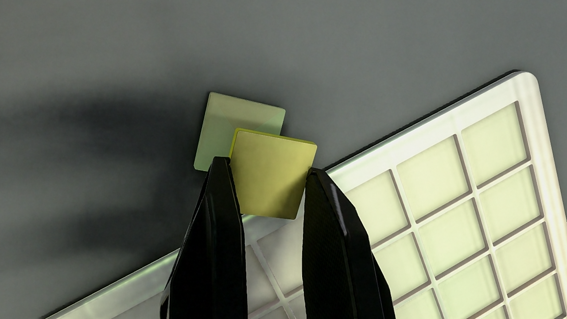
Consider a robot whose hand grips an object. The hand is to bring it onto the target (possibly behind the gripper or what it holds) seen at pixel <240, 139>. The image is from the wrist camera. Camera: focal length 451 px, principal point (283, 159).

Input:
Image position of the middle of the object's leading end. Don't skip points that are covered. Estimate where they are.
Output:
(265, 174)
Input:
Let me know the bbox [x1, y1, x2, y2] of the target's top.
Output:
[193, 91, 286, 182]
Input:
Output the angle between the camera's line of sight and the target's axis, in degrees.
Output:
16°
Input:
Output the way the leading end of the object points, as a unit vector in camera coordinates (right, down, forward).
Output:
[-0.30, -0.33, 0.89]
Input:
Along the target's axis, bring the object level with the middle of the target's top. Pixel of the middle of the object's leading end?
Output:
(255, 162)
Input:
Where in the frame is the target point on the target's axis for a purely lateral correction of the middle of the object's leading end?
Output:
(249, 149)
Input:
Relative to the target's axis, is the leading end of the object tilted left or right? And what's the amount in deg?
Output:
left, 2°
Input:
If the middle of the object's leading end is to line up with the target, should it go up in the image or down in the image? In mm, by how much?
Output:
up, 8.6 mm
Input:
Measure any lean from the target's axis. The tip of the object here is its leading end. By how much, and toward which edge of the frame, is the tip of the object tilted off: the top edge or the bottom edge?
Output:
5° toward the top edge
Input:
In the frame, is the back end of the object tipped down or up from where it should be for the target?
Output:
down
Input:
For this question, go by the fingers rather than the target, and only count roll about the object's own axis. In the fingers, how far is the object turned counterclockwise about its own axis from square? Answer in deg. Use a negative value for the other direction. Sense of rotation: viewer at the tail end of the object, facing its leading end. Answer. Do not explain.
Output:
0
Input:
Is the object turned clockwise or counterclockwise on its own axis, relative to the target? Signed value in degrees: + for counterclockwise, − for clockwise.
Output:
0
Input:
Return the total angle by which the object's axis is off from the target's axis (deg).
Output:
5°
